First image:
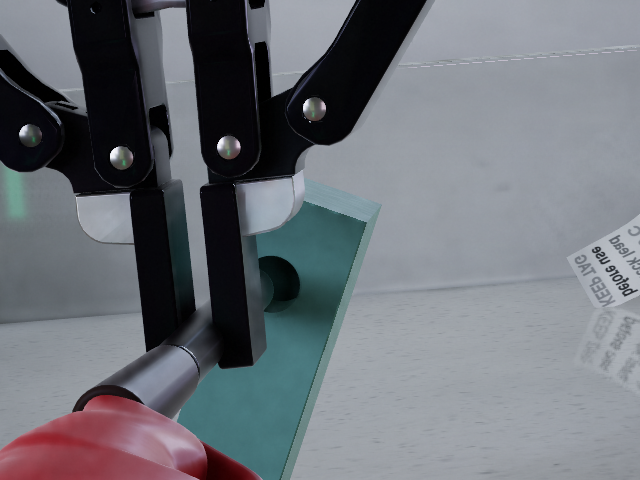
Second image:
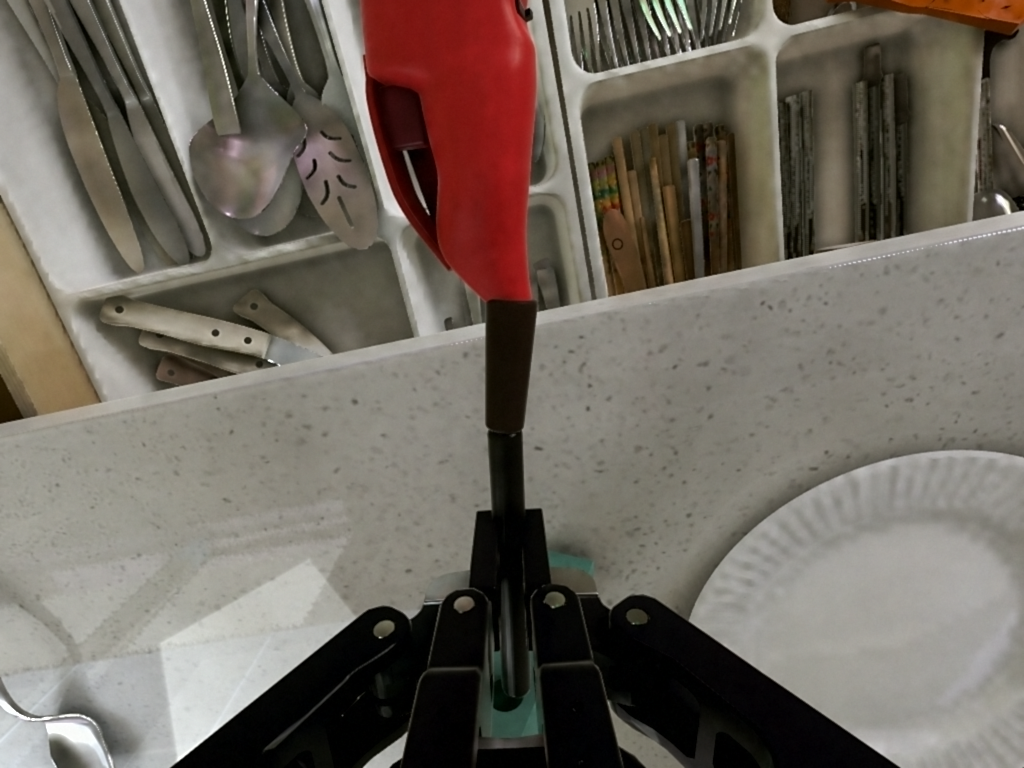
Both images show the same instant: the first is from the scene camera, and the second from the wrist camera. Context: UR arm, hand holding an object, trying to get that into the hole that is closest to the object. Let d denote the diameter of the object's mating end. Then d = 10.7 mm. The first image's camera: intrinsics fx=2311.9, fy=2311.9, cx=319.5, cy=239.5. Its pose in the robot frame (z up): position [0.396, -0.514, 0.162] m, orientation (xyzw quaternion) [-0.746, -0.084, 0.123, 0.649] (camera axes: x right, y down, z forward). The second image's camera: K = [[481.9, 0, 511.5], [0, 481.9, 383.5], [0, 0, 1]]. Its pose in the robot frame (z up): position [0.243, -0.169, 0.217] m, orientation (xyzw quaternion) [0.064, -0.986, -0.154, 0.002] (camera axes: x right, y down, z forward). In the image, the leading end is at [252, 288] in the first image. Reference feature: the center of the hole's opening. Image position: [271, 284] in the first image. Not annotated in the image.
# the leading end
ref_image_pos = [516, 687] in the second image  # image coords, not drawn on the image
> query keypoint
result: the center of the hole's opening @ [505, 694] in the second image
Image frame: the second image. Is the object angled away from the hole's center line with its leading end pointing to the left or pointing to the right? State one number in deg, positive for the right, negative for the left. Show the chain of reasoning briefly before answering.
Leading end at [516, 687]
50 mm back along its center line: [510, 573]
If it were straight, that would be at [512, 572]
The difference has a component of 1.2 px to the left
At about 3.03 px/mm, that's 1.2 / 3.03 = 0.4 mm
Its back end leans asin(0.4 / 50) = 0° that way
Answer: 0
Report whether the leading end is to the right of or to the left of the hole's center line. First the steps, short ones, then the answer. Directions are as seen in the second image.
Leading end at [516, 687], hole at [505, 694]
Gap along the axis ≈ 2.7 mm
Pushed straight in, it lands at [516, 693]
Its miss has a component of 11.4 px to the right
Scale that way ≈ 2.75 px/mm
Offset = 11.4 / 2.75 = 4.1 mm
Answer: Right
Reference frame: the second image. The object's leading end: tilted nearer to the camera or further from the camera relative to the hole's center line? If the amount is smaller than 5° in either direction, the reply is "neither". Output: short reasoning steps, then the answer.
Leading end at [516, 687]
50 mm back along its center line: [510, 573]
If it were straight, that would be at [512, 572]
The difference has a component of 0.5 px nearer to the camera
At about 2.05 px/mm, that's 0.5 / 2.05 = 0.2 mm
Its back end leans asin(0.2 / 50) = 0° that way
Answer: neither
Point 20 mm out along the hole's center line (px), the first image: [258, 298]
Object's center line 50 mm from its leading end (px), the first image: [216, 324]
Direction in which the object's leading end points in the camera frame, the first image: [0.12, -0.13, 0.98]
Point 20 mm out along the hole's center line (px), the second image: [503, 651]
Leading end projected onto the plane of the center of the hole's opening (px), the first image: [254, 286]
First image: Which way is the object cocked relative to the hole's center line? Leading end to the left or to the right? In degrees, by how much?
0°
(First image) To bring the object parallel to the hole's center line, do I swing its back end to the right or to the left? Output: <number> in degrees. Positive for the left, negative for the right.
0
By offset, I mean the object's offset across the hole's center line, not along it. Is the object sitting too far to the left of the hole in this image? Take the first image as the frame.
Yes
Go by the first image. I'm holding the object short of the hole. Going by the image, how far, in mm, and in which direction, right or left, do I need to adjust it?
4.1 mm, right
